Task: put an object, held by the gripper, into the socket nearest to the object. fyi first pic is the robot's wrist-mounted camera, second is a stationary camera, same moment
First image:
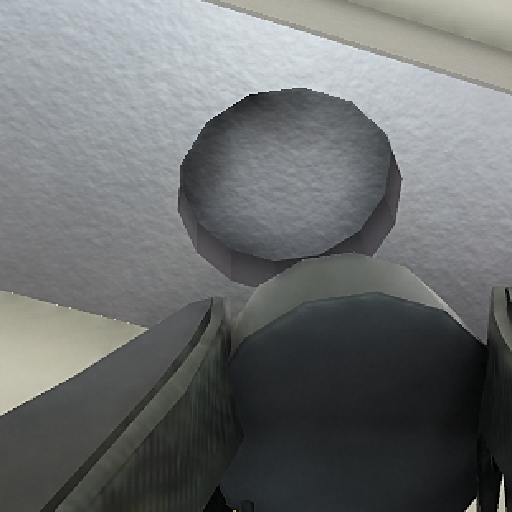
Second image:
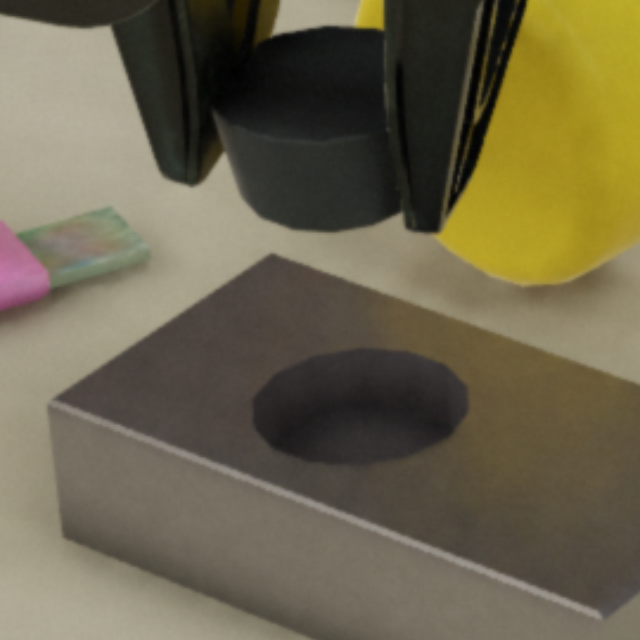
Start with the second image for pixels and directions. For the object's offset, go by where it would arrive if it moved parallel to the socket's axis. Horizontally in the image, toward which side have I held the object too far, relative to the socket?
The left.
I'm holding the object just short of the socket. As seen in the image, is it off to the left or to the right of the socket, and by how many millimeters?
To the left, 1 mm
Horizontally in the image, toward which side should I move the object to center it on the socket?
The right.
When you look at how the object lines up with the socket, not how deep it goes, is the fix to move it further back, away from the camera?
No
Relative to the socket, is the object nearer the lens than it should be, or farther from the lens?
Farther
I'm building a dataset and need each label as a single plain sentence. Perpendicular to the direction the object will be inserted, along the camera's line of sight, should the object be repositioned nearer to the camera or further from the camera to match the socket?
It should be repositioned nearer to the camera.
